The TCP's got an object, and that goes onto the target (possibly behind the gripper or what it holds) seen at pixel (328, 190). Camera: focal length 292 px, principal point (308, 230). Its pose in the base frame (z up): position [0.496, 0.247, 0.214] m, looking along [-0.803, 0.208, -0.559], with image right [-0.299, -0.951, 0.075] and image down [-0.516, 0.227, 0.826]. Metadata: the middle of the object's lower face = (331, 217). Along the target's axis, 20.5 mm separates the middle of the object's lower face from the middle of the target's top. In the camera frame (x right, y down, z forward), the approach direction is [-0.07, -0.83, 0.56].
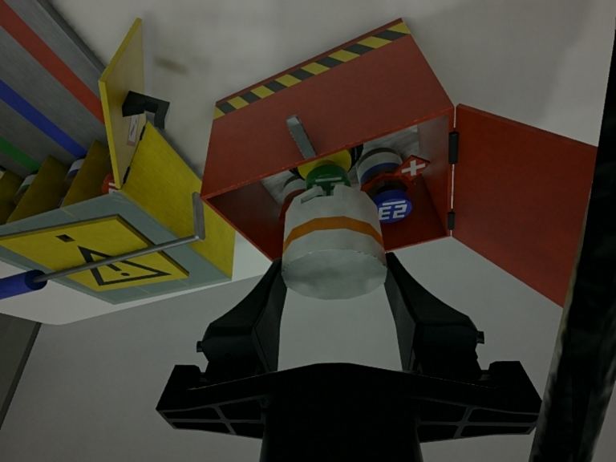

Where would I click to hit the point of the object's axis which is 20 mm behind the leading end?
(332, 240)
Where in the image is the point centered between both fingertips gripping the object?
(333, 264)
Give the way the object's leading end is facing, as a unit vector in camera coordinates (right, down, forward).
[0.01, -0.80, 0.61]
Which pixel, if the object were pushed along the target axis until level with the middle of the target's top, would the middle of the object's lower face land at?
(328, 195)
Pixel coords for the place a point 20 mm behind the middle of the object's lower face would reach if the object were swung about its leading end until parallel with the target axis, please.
(334, 241)
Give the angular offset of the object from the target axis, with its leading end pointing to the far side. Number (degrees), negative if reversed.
4
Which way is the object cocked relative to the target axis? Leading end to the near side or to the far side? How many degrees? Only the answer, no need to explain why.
far side, 4°
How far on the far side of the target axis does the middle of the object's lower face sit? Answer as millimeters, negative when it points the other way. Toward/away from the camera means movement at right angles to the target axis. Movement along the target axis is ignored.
5.0
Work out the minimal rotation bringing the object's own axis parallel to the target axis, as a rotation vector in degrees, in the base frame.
[4, -5, 0]
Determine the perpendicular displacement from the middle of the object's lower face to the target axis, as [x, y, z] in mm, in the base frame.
[4.8, -1.5, 0.0]
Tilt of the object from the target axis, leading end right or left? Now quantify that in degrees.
right, 4°
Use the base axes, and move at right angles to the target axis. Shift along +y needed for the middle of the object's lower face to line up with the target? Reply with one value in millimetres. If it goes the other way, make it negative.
-1.5
